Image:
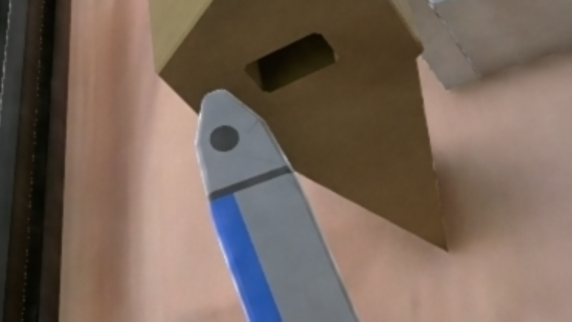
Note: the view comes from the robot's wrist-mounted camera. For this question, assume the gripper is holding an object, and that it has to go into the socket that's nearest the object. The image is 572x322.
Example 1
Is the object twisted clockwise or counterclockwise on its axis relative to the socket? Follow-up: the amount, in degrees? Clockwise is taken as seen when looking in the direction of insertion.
clockwise, 21°
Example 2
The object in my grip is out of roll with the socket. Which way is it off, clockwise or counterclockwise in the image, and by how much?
Clockwise, by 21°.
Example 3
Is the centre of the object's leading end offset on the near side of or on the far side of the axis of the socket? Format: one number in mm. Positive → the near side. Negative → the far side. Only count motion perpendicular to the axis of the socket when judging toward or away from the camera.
3.7
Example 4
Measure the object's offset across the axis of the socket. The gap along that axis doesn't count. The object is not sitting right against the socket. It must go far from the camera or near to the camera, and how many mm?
Far from the camera, by 3.7 mm.
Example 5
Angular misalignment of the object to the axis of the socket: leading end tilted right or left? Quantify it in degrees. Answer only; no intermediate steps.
left, 11°
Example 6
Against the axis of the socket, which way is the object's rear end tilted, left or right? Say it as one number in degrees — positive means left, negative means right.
-11
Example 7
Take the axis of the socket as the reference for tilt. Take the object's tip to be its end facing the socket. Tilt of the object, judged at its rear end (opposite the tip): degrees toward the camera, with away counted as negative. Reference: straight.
-9°
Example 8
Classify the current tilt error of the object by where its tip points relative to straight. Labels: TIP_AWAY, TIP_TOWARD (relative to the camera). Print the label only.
TIP_TOWARD
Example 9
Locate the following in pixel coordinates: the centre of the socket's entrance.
[291, 63]
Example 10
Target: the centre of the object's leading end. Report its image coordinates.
[215, 101]
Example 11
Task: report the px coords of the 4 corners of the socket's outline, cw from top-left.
[241, 67], [318, 30], [341, 59], [265, 94]
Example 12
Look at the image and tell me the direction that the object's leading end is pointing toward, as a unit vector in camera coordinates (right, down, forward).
[-0.31, -0.76, 0.57]
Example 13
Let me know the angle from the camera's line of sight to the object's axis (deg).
58°
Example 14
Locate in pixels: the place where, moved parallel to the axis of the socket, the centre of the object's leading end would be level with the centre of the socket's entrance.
[209, 60]
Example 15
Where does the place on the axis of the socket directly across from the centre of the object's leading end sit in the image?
[300, 103]
